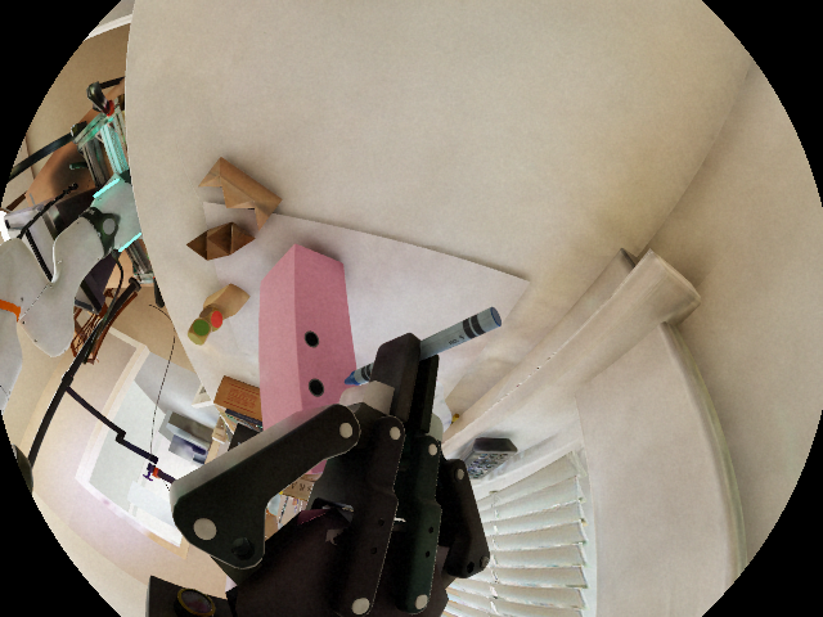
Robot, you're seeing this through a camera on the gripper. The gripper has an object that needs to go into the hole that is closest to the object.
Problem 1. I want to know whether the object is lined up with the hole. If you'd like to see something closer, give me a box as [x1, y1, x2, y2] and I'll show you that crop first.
[280, 320, 410, 450]
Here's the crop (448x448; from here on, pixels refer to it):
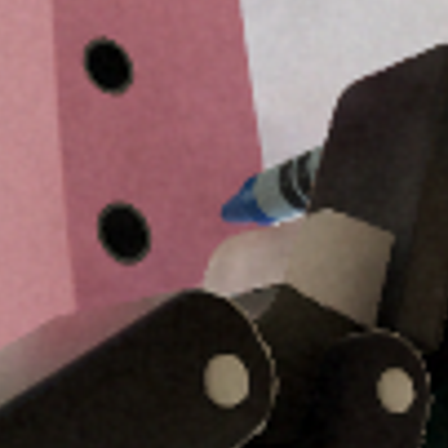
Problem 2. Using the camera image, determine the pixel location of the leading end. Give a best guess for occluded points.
[224, 215]
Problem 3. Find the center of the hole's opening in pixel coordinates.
[124, 233]
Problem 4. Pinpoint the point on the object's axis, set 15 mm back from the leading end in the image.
[283, 191]
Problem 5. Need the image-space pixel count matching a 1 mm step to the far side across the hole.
4.7
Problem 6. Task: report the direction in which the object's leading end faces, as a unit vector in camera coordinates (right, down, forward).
[-0.74, 0.41, 0.54]
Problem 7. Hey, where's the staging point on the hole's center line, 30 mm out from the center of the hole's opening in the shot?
[235, 185]
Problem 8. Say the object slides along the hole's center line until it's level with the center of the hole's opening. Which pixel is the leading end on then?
[158, 242]
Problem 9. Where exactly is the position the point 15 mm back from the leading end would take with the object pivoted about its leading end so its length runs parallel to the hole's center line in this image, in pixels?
[286, 189]
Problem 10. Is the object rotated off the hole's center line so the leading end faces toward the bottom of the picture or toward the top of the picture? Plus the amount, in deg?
0 deg
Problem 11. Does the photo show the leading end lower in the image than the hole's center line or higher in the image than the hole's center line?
lower
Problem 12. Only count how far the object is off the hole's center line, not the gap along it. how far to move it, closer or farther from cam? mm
closer, 6.0 mm
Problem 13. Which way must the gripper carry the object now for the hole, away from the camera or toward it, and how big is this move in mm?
Toward the camera, 6.0 mm.
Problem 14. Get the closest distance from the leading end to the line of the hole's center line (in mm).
7.0 mm
